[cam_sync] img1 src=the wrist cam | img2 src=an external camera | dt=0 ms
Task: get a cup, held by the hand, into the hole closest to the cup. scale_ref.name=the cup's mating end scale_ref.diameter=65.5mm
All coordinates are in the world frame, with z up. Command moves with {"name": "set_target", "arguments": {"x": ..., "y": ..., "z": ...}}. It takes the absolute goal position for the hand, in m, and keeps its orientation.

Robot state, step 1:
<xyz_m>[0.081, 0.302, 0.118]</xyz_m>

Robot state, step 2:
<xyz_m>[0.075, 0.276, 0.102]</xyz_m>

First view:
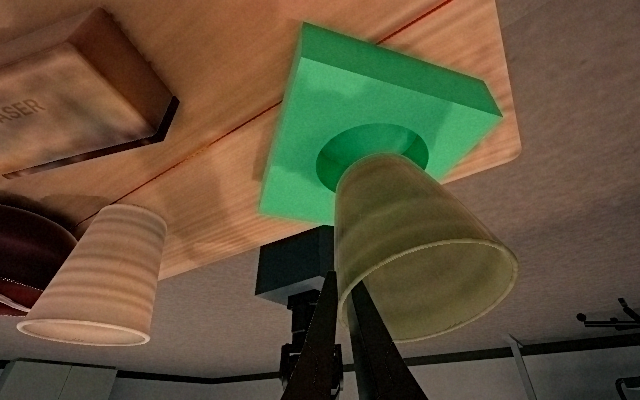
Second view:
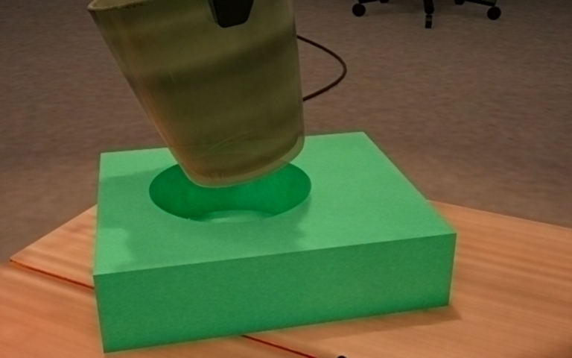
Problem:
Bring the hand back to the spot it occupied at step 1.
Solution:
{"name": "set_target", "arguments": {"x": 0.081, "y": 0.302, "z": 0.118}}

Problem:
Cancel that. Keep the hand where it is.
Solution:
{"name": "set_target", "arguments": {"x": 0.075, "y": 0.276, "z": 0.102}}
